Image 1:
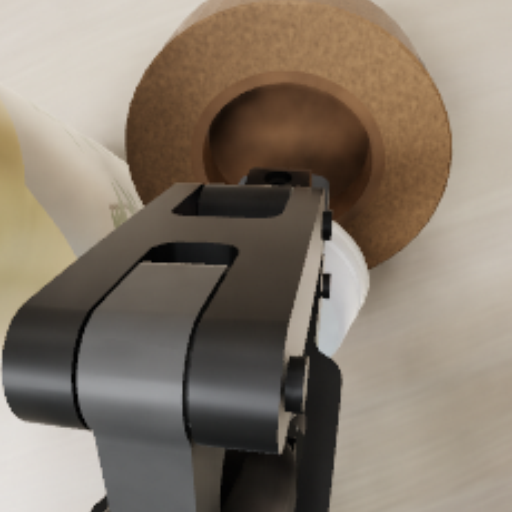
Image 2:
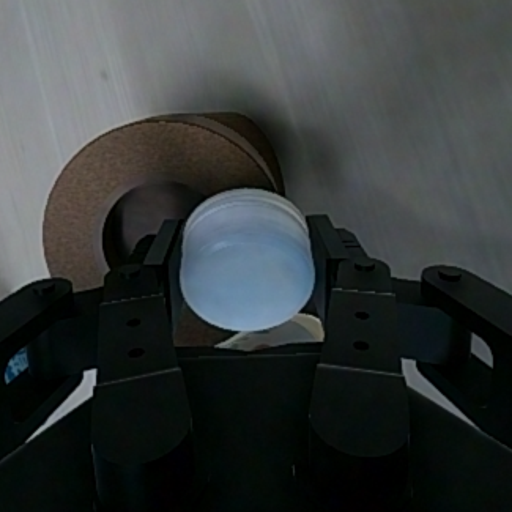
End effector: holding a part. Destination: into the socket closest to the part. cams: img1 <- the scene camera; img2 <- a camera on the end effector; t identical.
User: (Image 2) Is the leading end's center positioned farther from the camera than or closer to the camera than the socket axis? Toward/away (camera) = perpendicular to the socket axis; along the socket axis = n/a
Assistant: closer

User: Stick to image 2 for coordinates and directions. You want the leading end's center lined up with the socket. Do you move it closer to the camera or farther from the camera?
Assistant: farther

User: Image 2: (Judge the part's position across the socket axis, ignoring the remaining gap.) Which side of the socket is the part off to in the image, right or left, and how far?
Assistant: Right, 26.2 mm

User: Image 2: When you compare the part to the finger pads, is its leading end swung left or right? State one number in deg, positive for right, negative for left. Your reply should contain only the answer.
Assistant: 0

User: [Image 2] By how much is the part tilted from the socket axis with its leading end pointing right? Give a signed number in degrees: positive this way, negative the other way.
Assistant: -6

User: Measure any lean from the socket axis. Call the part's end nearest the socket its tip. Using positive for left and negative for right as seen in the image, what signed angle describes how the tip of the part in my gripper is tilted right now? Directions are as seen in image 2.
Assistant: 6°

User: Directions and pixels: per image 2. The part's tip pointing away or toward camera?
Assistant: toward

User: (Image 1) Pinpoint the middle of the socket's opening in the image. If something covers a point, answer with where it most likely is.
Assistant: (287, 161)

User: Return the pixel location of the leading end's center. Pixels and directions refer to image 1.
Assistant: (296, 266)

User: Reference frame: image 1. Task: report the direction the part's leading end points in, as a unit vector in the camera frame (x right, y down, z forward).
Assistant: [0.45, -0.71, 0.54]

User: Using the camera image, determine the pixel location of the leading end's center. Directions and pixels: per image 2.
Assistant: (246, 241)

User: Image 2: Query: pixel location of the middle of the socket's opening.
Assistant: (165, 242)

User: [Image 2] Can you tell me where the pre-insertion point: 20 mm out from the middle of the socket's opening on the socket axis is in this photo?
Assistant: (154, 263)

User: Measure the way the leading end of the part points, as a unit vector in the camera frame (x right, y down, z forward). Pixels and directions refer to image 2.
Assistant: [-0.03, -0.48, 0.88]

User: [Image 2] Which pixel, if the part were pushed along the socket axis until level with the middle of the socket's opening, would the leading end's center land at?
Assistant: (245, 233)

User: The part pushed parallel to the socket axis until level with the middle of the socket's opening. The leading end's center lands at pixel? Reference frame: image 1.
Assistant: (297, 248)
